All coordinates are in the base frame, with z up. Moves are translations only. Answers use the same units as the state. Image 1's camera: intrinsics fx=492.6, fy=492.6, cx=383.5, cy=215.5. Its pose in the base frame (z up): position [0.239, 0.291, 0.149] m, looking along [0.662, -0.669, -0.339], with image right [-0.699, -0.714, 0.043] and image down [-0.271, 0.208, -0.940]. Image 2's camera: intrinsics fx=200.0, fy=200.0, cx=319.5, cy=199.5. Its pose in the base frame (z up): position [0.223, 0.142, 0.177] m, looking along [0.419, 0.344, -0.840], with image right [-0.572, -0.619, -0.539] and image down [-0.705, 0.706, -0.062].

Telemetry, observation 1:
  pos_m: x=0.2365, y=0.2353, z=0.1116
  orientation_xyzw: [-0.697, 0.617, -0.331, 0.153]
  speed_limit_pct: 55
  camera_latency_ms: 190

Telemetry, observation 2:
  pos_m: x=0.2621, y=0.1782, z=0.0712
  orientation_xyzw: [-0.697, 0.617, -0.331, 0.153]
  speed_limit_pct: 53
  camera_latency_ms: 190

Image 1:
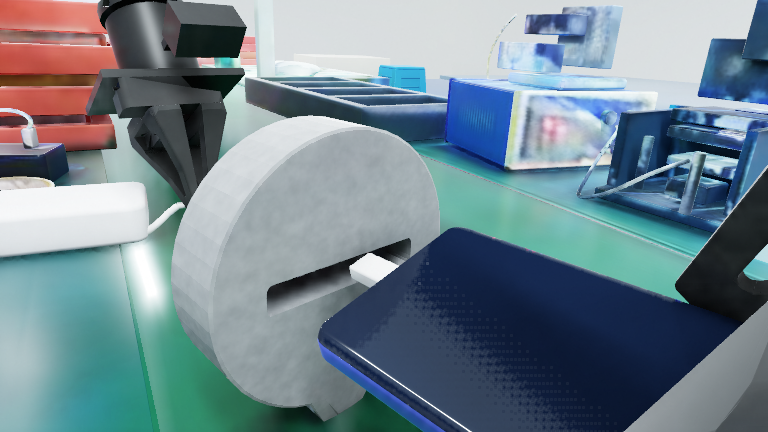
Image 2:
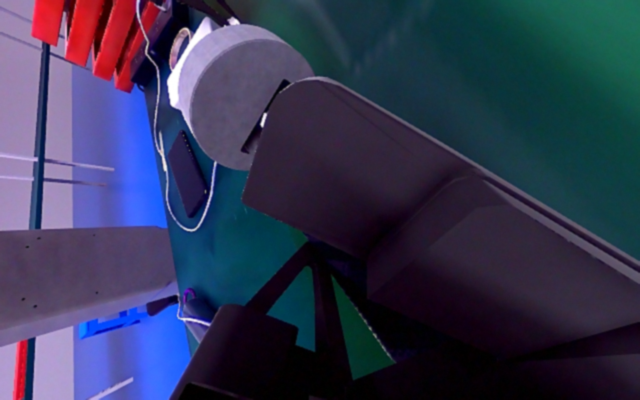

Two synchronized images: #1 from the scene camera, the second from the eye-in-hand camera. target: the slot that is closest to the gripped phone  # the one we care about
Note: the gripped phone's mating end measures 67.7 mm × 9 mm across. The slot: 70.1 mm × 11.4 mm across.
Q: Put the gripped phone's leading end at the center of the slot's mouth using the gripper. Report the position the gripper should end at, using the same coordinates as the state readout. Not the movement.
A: x=0.2669, y=0.1799, z=0.0666

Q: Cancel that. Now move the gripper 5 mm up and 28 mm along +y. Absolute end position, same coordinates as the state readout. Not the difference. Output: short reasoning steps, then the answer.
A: Now at x=0.2621, y=0.1782, z=0.0712
Move by x=0.0000, y=0.0280, z=0.0050
x: 0.2621 + 0.0000 = 0.2621
y: 0.1782 + 0.0280 = 0.2062
z: 0.0712 + 0.0050 = 0.0762
Final answer: x=0.2621, y=0.2062, z=0.0762
